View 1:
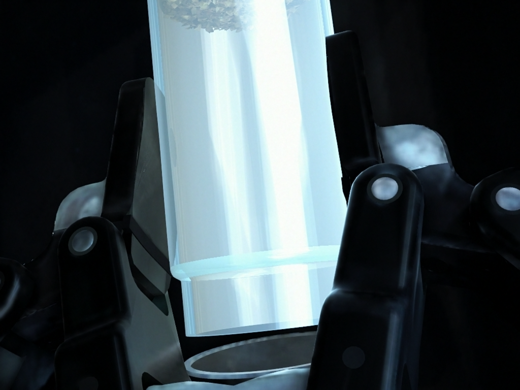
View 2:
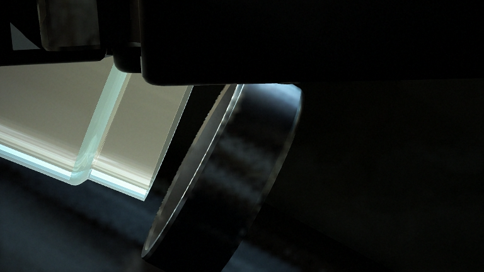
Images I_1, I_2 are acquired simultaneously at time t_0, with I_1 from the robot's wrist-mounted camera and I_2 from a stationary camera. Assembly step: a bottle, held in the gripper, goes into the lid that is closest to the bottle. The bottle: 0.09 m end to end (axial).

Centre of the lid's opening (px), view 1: x=278, y=350
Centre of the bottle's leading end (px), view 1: x=274, y=326
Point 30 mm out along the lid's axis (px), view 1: x=259, y=220
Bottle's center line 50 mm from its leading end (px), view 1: x=248, y=107
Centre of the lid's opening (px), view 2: x=193, y=158
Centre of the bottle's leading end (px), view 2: x=180, y=110
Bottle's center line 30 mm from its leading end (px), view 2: x=38, y=52
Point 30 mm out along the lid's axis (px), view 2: x=57, y=87
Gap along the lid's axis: 7 mm
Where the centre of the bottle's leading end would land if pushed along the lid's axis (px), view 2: x=210, y=126
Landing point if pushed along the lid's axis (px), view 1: x=278, y=356

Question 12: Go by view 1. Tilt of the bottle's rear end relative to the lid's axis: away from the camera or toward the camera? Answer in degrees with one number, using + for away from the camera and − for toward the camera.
6

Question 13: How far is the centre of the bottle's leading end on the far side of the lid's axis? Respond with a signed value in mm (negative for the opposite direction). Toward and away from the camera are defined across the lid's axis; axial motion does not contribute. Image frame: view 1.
-7

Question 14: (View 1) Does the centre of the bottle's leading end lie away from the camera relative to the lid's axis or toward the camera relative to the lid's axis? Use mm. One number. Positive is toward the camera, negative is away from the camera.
7

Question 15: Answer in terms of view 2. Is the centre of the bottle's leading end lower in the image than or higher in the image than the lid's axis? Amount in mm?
Higher, 7 mm
